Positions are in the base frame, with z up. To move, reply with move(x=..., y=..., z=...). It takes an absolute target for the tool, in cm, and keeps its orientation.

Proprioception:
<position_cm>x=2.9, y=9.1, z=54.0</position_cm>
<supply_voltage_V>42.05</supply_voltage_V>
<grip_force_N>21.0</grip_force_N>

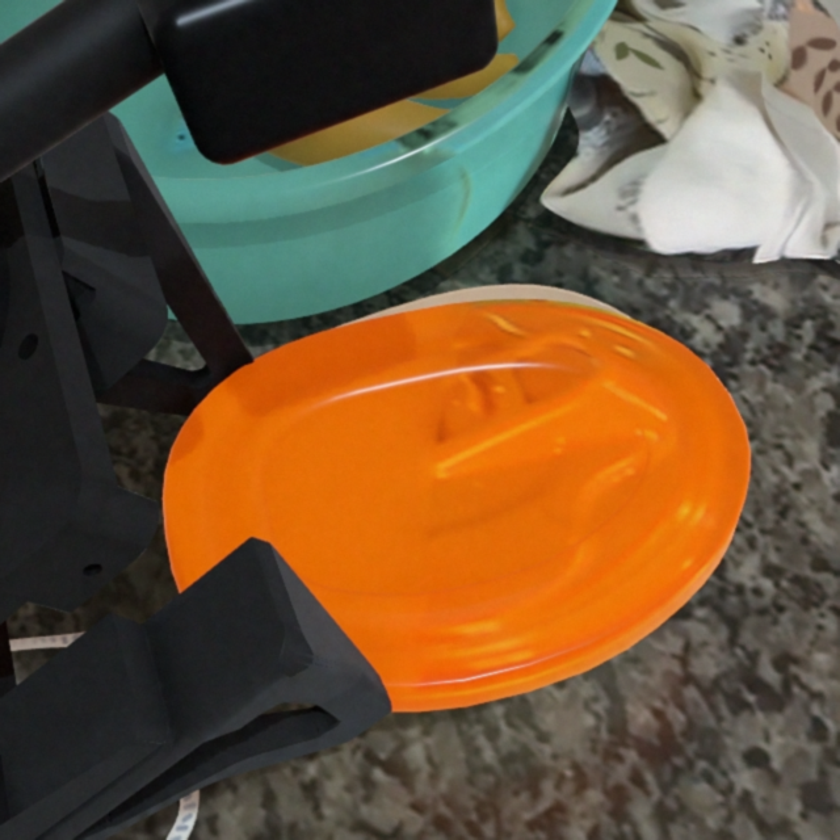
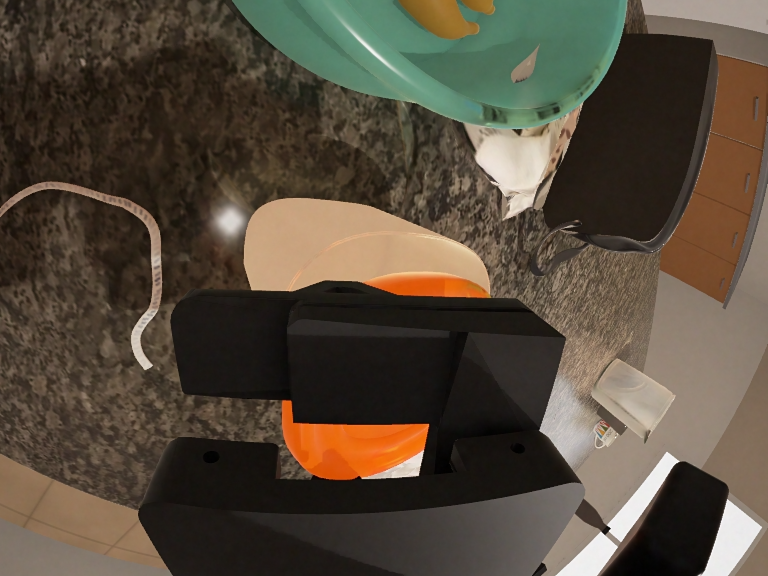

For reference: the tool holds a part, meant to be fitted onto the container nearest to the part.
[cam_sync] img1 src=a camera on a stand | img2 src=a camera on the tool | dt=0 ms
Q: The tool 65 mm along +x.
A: move(x=9.4, y=9.1, z=54.0)
